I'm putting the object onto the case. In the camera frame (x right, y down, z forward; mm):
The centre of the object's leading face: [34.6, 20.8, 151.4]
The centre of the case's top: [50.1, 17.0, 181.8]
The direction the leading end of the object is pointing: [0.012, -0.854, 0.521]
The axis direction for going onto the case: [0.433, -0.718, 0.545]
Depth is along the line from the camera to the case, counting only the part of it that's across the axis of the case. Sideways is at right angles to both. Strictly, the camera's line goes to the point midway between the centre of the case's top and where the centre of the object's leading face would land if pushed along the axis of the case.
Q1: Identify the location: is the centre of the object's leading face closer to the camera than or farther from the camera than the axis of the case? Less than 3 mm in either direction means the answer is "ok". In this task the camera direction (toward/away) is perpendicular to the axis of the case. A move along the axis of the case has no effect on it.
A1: Closer
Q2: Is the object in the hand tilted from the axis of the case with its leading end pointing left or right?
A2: Left
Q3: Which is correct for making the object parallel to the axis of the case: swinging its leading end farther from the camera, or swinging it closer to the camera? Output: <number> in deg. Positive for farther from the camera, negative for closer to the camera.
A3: +7
